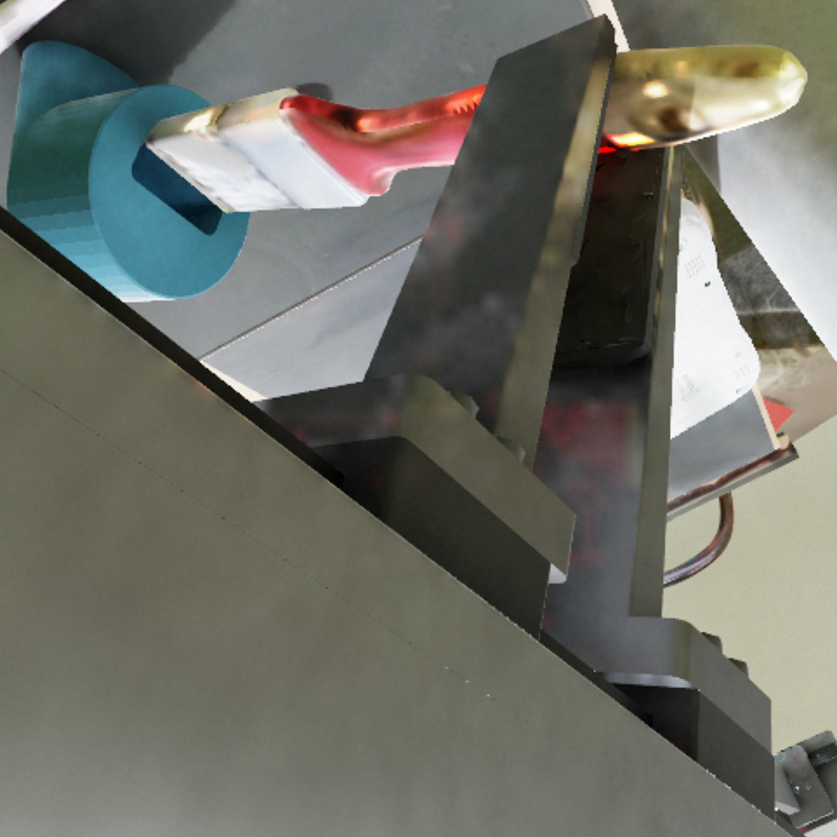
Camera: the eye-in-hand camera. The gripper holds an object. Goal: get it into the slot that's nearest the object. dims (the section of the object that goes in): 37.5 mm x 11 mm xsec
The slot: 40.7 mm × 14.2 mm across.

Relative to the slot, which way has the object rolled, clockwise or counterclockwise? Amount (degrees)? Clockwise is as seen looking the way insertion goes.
8 deg clockwise
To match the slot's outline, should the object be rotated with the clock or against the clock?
against
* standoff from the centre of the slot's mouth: 7 mm
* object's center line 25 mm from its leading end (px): [231, 161]
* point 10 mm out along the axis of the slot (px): [203, 187]
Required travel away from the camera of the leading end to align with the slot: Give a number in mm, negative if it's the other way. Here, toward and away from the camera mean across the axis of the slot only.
0
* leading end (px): [192, 167]
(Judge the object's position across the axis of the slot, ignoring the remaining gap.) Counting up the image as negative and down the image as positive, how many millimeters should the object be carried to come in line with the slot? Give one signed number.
+7 mm
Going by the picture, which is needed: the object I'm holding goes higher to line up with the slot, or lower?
lower
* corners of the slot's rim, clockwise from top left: [144, 137], [225, 204], [212, 239], [127, 174]
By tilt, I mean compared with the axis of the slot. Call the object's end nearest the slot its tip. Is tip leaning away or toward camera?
away
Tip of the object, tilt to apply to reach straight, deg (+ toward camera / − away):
19°
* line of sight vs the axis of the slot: 46 deg
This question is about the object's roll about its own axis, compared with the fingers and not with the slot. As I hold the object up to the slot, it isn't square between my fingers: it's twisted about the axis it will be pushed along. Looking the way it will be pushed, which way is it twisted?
Counterclockwise
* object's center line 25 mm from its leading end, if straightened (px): [253, 159]
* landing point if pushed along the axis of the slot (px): [175, 170]
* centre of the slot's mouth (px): [180, 190]
